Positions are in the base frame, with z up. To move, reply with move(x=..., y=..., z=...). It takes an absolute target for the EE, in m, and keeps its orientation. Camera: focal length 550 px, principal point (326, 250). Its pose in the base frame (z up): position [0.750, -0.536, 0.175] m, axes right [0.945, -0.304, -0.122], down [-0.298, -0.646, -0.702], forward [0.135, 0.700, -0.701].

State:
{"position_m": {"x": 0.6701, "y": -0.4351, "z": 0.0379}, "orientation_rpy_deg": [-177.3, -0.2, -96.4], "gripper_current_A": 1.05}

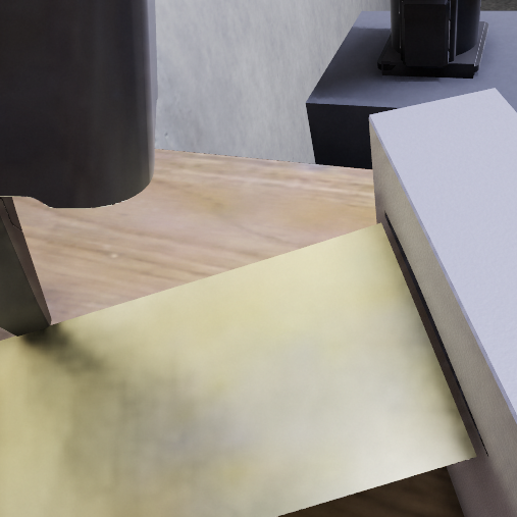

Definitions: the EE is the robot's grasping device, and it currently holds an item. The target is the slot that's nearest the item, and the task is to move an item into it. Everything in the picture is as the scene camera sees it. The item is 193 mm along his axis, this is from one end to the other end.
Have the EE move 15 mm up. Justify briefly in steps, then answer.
Now at {"x": 0.6701, "y": -0.4351, "z": 0.0379}
Move by {"x": 0.0000, "y": 0.0000, "z": 0.0150}
x: 0.6701 + 0.0000 = 0.6701
y: -0.4351 + 0.0000 = -0.4351
z: 0.0379 + 0.0150 = 0.0529
Answer: move(x=0.6701, y=-0.4351, z=0.0529)
